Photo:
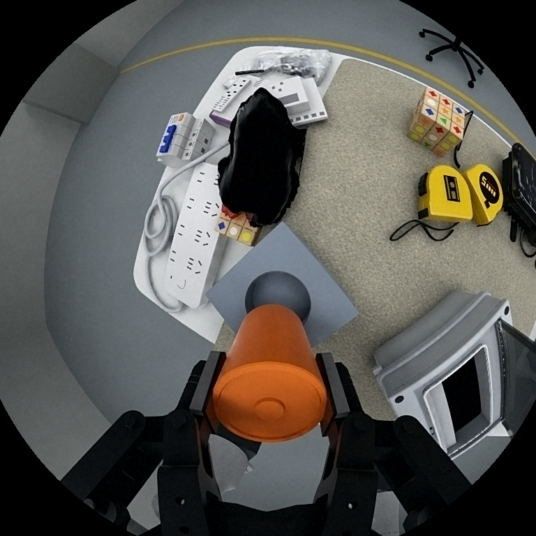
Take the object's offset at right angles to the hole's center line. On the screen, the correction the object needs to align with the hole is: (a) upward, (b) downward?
(a) upward

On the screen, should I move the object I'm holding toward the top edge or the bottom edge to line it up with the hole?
top

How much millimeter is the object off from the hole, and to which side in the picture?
1 mm to the left

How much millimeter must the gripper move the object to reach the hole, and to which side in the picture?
1 mm to the right

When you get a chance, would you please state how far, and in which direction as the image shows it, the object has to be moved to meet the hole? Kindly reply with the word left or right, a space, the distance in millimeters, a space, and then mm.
right 1 mm

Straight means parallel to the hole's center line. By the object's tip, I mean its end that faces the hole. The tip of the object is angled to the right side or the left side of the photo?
It is angled to the left side.

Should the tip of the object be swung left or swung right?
It should be swung right.

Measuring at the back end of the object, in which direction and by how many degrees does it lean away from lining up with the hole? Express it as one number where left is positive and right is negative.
-13.3°
